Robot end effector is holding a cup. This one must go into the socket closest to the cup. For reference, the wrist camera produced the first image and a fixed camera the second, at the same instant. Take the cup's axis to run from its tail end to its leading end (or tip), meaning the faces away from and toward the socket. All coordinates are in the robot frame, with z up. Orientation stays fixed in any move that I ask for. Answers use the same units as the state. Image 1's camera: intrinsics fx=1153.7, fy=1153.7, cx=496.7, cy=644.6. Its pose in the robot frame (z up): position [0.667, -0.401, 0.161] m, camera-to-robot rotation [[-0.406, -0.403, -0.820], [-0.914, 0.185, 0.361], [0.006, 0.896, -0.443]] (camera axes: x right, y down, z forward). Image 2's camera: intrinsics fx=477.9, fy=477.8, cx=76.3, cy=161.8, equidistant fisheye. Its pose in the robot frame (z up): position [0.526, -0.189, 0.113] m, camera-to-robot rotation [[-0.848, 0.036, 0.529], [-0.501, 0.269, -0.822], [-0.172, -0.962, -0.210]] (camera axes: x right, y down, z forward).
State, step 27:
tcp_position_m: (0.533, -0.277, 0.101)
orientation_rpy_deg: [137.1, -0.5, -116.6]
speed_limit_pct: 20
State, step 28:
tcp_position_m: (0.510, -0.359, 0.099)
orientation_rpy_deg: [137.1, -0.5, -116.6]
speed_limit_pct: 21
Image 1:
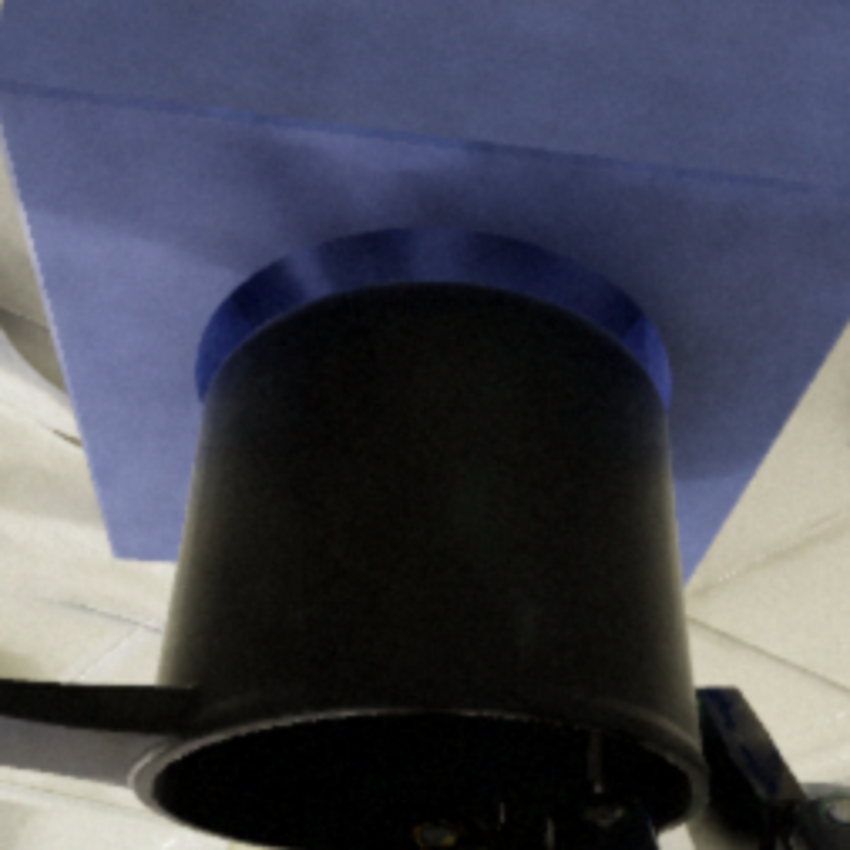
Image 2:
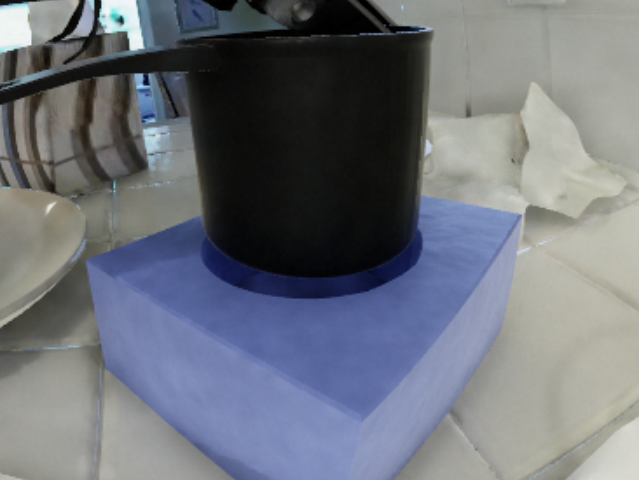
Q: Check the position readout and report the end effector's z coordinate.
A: 0.099
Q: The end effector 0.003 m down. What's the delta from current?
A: (0.000, 0.000, -0.003)
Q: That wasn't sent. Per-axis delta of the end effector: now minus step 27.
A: (-0.023, -0.082, -0.002)
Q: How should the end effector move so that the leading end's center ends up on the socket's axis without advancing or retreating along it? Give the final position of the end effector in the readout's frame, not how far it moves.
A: (0.509, -0.359, 0.099)
